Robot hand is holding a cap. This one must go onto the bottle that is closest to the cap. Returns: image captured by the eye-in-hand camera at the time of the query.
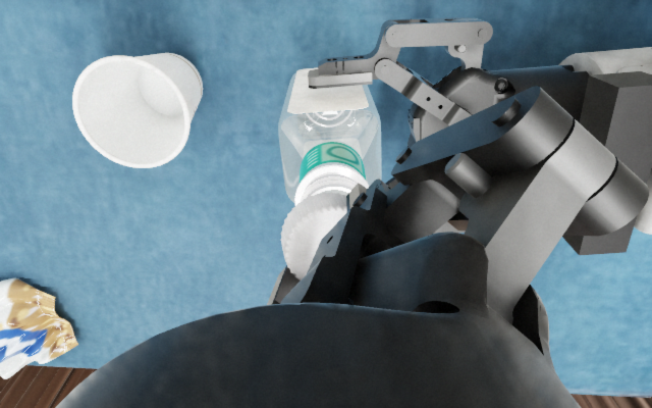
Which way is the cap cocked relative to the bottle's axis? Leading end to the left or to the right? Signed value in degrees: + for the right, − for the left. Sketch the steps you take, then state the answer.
Leading end at (325, 233)
10 mm back along its center line: (330, 245)
If it were straight, that would be at (325, 247)
The difference has a component of 4.8 px to the right
At about 2.59 px/mm, that's 4.8 / 2.59 = 1.9 mm
Its back end leans asin(1.9 / 10) = 11° that way, so its leading end points to the left
Answer: -11
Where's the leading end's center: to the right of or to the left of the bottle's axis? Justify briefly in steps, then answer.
Leading end at (325, 233), bottle at (334, 216)
Gap along the axis ≈ 22.1 mm
Pushed straight on, it lands at (325, 207)
Its miss has a component of 8.3 px to the left
Scale that way ≈ 2.21 px/mm
Offset = 8.3 / 2.21 = 3.8 mm
Answer: Left
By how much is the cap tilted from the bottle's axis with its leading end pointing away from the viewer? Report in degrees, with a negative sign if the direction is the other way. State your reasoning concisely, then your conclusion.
Leading end at (325, 233)
10 mm back along its center line: (330, 245)
If it were straight, that would be at (325, 247)
The difference has a component of 1.3 px toward the viewer
At about 2.17 px/mm, that's 1.3 / 2.17 = 0.6 mm
Its back end leans asin(0.6 / 10) = 3° that way, so its leading end points away from the viewer
Answer: 3
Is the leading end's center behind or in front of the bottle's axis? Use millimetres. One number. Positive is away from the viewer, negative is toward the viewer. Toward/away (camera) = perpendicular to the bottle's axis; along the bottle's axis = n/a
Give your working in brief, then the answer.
Leading end at (325, 233), bottle at (334, 216)
Gap along the axis ≈ 22.1 mm
Pushed straight on, it lands at (325, 207)
Its miss has a component of 9.4 px toward the viewer
Scale that way ≈ 1.93 px/mm
Offset = 9.4 / 1.93 = 4.9 mm
Answer: -4.9
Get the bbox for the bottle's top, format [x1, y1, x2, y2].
[300, 186, 367, 244]
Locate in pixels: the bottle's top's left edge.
(300, 217)
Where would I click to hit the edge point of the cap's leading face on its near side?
(324, 191)
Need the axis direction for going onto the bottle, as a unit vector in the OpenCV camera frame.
[0.00, -0.47, 0.88]
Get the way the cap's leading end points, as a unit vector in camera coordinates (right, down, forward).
[-0.19, -0.41, 0.89]
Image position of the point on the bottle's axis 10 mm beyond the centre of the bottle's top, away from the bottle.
(334, 227)
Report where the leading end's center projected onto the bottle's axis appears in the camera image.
(335, 243)
